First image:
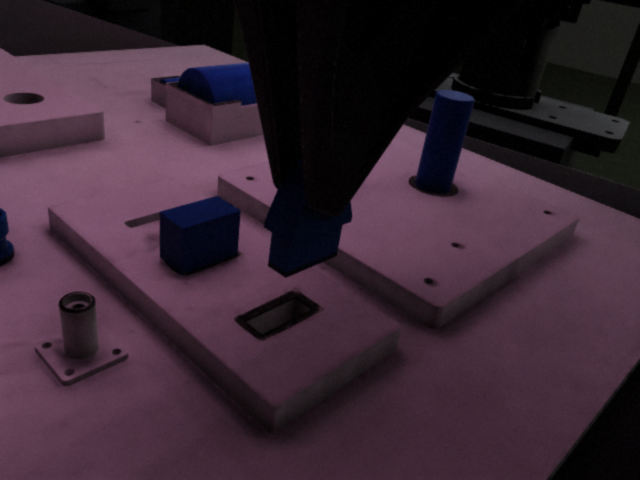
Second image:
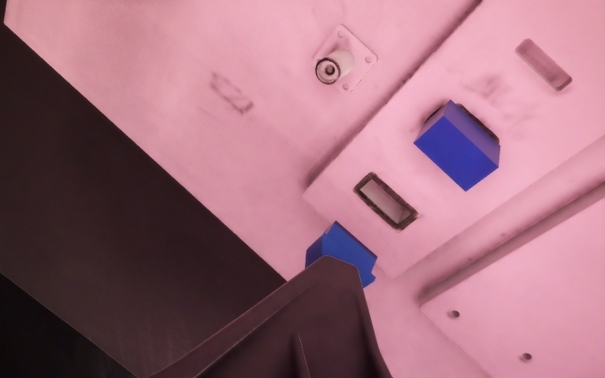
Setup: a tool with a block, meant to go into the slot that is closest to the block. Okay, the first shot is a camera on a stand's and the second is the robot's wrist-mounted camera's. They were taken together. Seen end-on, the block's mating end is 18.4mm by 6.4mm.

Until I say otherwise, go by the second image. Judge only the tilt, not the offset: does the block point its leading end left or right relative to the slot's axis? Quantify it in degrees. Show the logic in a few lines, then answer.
Leading end at [351, 243]
10 mm back along its center line: [341, 261]
If it were straight, that would be at [341, 261]
The difference has a component of 0.8 px right
At about 3.21 px/mm, that's 0.8 / 3.21 = 0.2 mm
Its back end leans asin(0.2 / 10) = 1° that way, so its leading end points left
Answer: Left, 1°
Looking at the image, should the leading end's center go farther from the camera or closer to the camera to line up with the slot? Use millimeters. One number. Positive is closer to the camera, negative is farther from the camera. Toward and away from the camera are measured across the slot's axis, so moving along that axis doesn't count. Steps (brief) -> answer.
The second image: leading end at [351, 243], slot at [384, 202]
The first image: leading end at [303, 260], slot at [279, 314]
Let g be the gap along the axis, d the offset away from the second image's camera, and s the offset to the right in the second image
s ≈ -3.5 mm
In the second image it looks 17.3 mm out along the axis: 0.54 g + 0.84 d + 0.02 s = 17.3
In the first image it looks 13.9 mm out along the axis: 0.79 g - 0.27 d + 0.55 s = 13.9
Solving: g = 22.2 mm, d = 6.4 mm
Answer: 6.4
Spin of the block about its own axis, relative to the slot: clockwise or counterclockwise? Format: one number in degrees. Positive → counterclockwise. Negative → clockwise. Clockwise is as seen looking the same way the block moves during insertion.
1
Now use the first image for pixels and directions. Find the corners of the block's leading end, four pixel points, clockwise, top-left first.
[267, 265], [319, 245], [336, 255], [285, 277]
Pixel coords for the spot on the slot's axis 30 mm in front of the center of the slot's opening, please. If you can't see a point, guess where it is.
[291, 220]
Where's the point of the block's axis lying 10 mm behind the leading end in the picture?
[308, 225]
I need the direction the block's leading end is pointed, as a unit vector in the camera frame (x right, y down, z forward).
[-0.14, 0.87, 0.47]
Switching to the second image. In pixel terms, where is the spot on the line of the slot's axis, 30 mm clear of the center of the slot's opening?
[360, 248]
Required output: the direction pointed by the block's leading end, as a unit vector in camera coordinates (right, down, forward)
[0.38, -0.47, 0.80]
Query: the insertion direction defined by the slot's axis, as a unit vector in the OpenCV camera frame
[0.40, -0.45, 0.80]
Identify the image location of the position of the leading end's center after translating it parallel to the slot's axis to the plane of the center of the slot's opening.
[369, 210]
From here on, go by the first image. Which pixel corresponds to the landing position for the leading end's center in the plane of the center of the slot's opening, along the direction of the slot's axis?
[293, 329]
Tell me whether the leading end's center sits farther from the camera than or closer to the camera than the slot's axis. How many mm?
Closer, 5.9 mm
